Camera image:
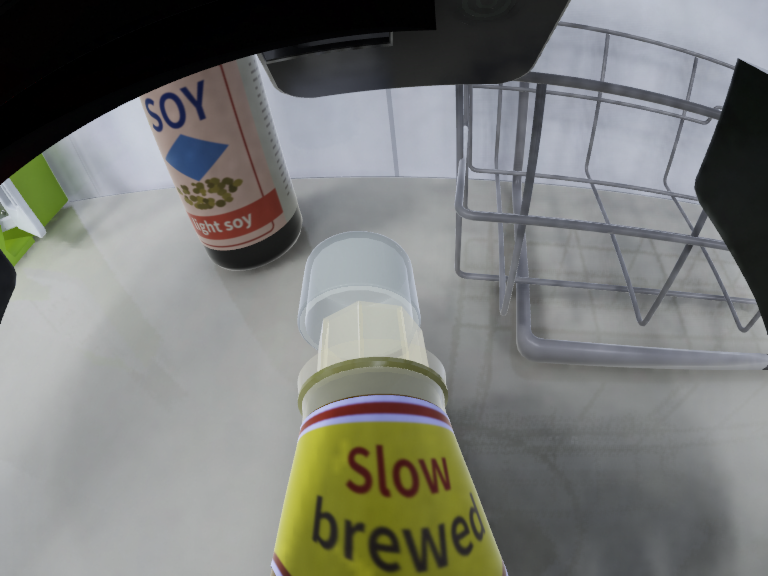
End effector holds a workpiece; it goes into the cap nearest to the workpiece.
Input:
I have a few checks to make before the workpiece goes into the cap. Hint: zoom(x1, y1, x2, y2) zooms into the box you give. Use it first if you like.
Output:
zoom(170, 116, 630, 576)
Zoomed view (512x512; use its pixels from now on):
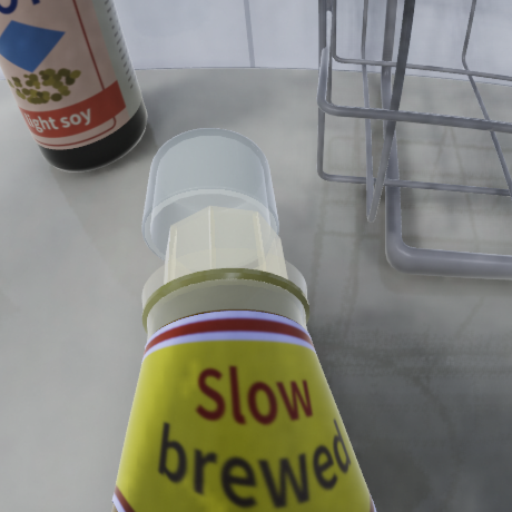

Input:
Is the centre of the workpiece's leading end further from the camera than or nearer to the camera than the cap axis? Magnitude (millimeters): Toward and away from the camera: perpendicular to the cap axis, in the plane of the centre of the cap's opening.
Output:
0.0 mm

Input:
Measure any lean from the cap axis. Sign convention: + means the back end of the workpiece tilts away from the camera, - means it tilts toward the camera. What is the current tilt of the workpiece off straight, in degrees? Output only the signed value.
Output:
-6

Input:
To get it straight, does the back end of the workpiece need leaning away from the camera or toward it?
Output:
Away from the camera

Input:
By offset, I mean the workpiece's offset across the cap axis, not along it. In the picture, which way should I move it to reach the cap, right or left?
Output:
left

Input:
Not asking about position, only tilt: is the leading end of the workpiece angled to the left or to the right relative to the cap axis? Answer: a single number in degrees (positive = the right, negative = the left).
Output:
-1
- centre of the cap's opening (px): (210, 235)
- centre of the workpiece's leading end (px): (222, 247)
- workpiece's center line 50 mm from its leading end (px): (237, 474)
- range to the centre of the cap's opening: 9.8 cm
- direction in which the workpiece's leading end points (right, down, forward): [-0.07, -0.65, 0.75]
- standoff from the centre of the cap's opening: 3.6 mm
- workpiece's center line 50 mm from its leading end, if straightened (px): (231, 478)
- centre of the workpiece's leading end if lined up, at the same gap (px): (210, 247)
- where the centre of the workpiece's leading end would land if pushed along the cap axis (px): (221, 234)
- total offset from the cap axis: 2.6 mm
